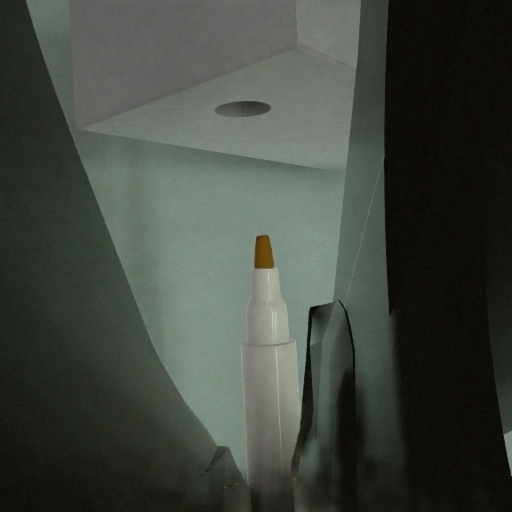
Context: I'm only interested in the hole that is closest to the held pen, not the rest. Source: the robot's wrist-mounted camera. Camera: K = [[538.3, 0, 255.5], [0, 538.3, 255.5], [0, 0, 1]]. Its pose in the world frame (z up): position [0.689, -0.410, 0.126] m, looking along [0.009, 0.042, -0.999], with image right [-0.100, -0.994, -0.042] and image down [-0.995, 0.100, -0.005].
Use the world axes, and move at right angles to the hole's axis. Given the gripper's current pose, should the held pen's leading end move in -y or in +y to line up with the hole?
+y

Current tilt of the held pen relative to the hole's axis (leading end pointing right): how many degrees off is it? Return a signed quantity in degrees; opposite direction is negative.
0

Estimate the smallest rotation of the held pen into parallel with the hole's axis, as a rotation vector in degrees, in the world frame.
[0, 1, 0]

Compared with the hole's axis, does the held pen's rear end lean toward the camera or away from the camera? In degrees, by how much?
Away, 1°

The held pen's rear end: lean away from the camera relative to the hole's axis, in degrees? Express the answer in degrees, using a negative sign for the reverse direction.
1

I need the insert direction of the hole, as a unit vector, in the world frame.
[1.00, -0.05, 0.00]

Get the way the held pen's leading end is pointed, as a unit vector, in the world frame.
[1.00, -0.05, 0.02]

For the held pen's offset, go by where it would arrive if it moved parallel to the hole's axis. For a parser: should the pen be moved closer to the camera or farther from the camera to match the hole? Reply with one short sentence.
It should be moved closer to the camera.

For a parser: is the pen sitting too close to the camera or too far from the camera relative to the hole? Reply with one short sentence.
It is too far from the camera.

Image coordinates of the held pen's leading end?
(262, 235)

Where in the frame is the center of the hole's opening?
(242, 109)

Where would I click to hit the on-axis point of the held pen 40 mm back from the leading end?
(275, 480)

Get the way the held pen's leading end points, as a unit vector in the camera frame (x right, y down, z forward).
[-0.05, -1.00, -0.01]

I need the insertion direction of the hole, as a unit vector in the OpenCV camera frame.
[-0.05, -1.00, 0.01]

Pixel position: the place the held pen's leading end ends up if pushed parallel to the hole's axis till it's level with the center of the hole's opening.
(255, 113)

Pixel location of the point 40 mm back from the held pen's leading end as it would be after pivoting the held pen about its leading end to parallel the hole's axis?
(275, 482)
